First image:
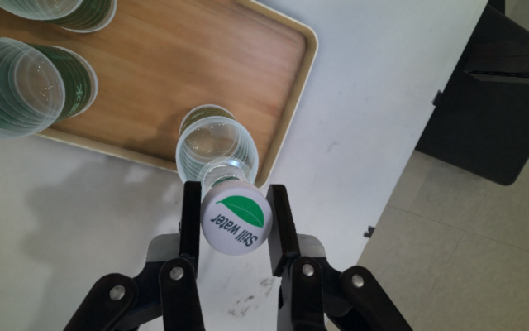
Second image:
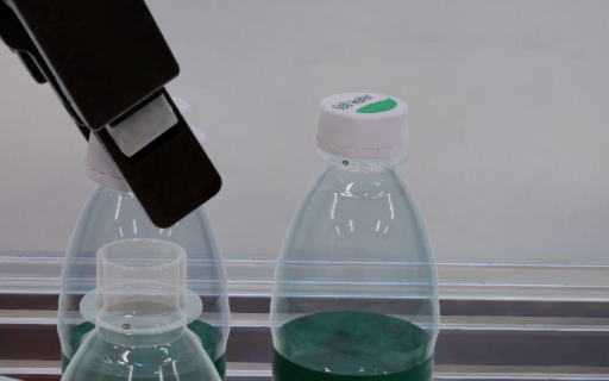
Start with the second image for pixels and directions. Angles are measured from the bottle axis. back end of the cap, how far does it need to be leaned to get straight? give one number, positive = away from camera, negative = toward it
-3.6°

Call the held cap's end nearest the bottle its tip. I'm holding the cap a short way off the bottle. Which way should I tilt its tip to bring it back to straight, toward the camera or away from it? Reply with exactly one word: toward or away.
away

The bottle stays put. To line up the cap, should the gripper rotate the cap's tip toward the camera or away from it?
Rotate the tip 3.6° away from the camera.

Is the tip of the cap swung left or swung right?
It's swung left.

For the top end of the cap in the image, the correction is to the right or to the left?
left
